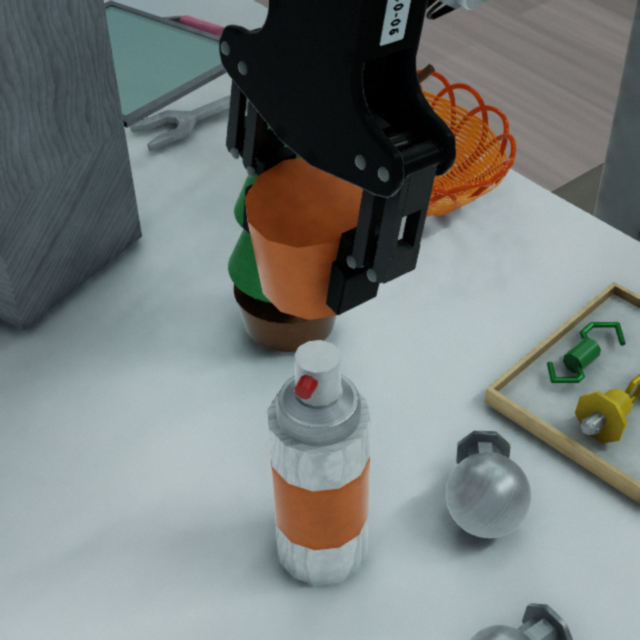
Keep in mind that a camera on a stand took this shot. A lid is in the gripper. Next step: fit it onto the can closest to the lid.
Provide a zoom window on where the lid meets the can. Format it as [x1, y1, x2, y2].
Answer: [160, 110, 500, 450]
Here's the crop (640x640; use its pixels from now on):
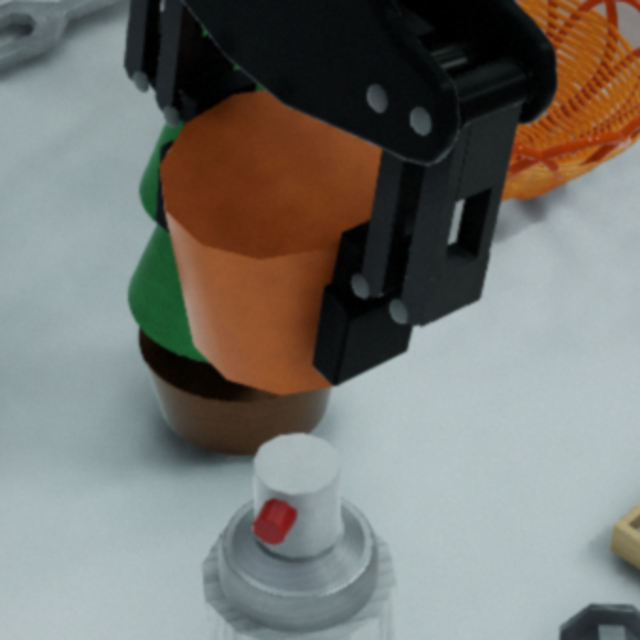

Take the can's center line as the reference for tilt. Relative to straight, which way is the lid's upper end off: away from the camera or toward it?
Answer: Its upper end is off toward the camera.

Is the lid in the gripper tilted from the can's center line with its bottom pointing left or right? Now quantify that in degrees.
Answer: 4.5° right

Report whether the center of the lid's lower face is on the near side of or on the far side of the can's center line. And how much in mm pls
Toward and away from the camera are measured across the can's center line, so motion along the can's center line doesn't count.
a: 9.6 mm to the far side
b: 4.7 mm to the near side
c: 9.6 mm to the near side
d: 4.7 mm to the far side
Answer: d

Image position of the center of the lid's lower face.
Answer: (296, 308)

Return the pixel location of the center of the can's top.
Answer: (296, 462)

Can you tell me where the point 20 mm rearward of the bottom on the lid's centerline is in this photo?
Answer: (286, 241)

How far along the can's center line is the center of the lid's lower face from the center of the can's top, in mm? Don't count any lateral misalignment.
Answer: 38.5 mm

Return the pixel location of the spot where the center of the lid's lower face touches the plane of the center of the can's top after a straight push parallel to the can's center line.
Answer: (299, 446)

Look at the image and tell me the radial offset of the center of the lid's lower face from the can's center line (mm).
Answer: 4.8
